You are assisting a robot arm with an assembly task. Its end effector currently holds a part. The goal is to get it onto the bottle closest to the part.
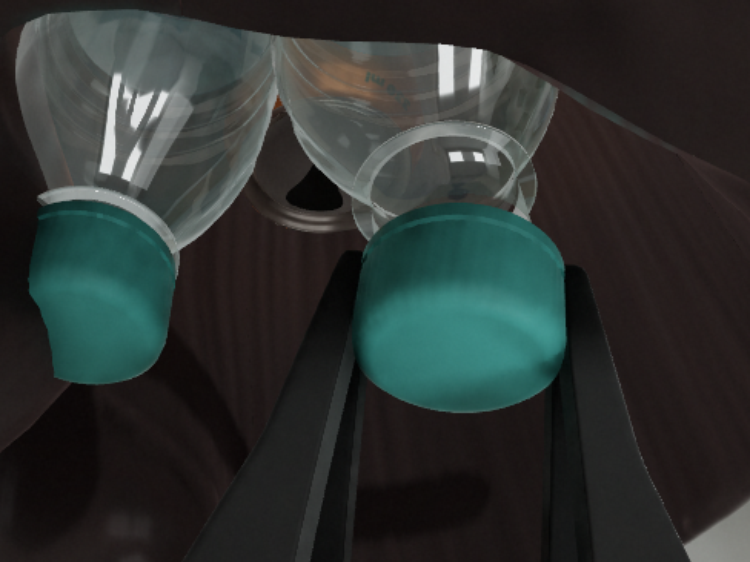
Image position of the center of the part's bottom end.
[462, 274]
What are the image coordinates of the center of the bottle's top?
[445, 201]
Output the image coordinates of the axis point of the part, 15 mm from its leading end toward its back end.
[457, 355]
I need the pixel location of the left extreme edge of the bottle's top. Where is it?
[353, 220]
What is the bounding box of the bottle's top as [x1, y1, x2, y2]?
[351, 125, 537, 263]
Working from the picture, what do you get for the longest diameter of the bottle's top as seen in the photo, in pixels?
189 px
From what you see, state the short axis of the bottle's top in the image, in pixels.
135 px
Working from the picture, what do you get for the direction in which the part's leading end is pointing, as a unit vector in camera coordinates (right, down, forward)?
[0.01, -0.76, 0.65]
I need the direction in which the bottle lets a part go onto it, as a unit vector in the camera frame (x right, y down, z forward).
[-0.20, -0.75, 0.63]
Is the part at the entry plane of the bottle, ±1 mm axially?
no
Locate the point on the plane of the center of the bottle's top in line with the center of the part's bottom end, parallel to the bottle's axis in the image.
[446, 199]
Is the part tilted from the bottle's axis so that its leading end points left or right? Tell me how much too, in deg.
right, 12°
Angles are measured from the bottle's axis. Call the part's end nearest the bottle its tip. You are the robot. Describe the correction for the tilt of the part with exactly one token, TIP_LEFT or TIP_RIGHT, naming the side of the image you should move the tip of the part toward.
TIP_LEFT
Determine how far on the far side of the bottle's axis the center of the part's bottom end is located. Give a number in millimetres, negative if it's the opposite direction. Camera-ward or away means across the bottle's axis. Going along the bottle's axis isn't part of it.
-0.4
